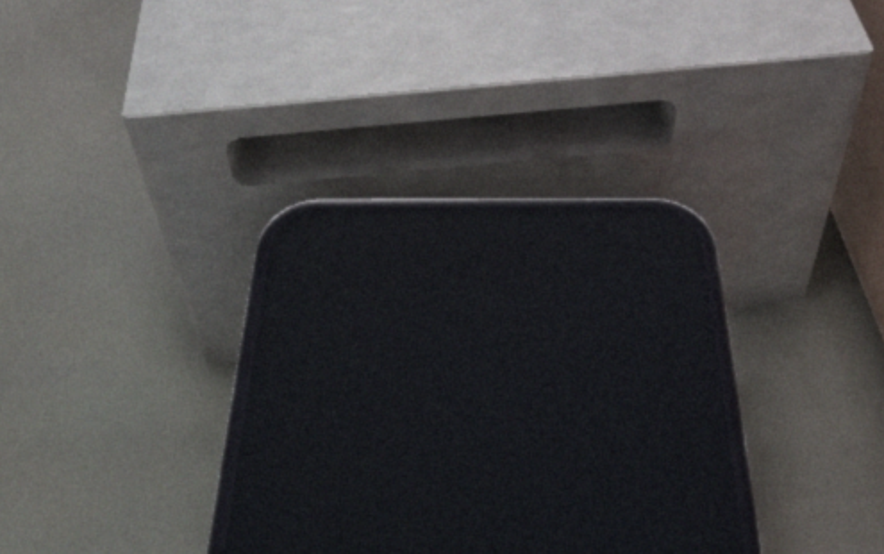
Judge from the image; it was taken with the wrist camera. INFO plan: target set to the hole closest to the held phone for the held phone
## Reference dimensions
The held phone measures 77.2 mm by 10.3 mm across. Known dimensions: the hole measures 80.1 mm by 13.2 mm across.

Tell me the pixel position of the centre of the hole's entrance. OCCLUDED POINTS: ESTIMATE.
(455, 143)
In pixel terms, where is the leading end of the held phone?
(487, 209)
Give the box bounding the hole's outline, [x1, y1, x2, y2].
[222, 98, 677, 187]
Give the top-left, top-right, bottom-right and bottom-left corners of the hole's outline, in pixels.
(222, 139), (677, 98), (671, 146), (235, 187)
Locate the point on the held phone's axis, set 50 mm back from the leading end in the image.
(485, 505)
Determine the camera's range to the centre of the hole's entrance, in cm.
21.3 cm
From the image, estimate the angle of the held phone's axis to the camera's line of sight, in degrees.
57°
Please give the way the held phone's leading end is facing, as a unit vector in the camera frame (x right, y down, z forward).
[-0.01, -0.72, 0.69]
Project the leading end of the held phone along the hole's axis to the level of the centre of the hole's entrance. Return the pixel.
(481, 155)
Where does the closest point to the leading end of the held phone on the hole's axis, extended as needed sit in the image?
(461, 197)
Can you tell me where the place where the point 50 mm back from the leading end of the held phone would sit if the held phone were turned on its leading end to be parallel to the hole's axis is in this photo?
(521, 492)
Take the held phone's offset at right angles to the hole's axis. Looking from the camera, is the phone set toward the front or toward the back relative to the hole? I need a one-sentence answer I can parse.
It is set toward the back.
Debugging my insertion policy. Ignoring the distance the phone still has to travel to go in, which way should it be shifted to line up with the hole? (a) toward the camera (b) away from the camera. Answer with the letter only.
a
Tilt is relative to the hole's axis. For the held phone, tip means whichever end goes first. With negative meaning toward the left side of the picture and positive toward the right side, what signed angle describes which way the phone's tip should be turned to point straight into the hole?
-6°
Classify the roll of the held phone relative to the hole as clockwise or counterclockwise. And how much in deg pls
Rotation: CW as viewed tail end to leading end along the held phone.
Clockwise, 1°
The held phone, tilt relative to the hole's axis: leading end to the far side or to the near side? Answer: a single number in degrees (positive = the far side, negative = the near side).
-4
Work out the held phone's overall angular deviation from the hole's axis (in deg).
7°
